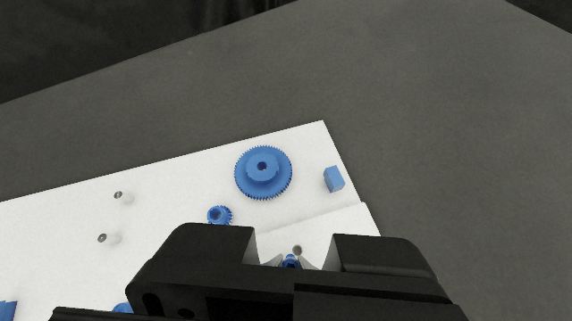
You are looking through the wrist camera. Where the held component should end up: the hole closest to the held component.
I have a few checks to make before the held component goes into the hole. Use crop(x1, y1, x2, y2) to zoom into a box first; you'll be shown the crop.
crop(260, 220, 360, 320)
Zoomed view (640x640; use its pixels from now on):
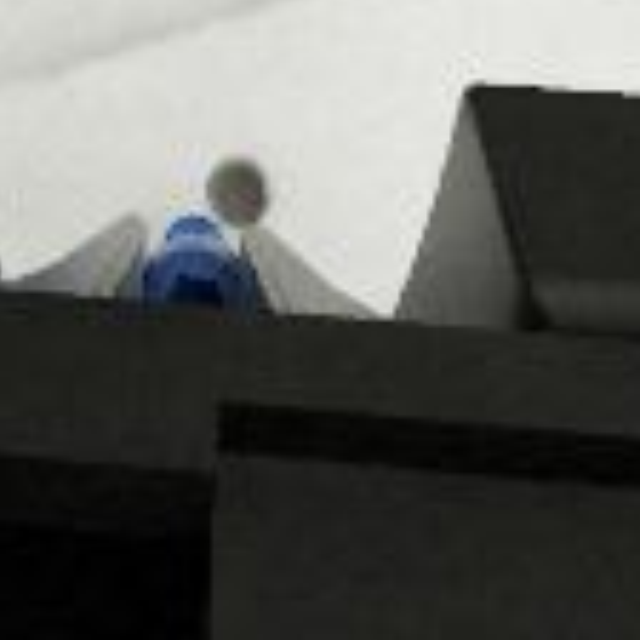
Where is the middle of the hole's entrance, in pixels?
(239, 191)
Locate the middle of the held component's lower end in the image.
(193, 246)
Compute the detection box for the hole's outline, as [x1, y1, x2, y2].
[206, 155, 272, 227]
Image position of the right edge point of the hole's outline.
(272, 191)
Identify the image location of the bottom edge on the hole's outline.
(240, 227)
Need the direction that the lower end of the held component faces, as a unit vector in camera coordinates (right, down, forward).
[0.04, 0.24, 0.97]
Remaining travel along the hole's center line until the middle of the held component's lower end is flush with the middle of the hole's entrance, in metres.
Unclear when looking along the axis: probably 0.0000 to 0.0160 m. A look from the side would help.
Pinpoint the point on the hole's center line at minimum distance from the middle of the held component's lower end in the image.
(240, 189)
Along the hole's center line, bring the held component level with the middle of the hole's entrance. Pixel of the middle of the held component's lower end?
(193, 246)
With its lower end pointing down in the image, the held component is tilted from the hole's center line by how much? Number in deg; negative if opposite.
-12
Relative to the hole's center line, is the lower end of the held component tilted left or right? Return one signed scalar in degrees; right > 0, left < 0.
1
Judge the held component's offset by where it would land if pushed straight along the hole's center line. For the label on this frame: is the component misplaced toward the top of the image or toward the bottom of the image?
Bottom
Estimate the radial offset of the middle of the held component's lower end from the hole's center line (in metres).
0.0093 m
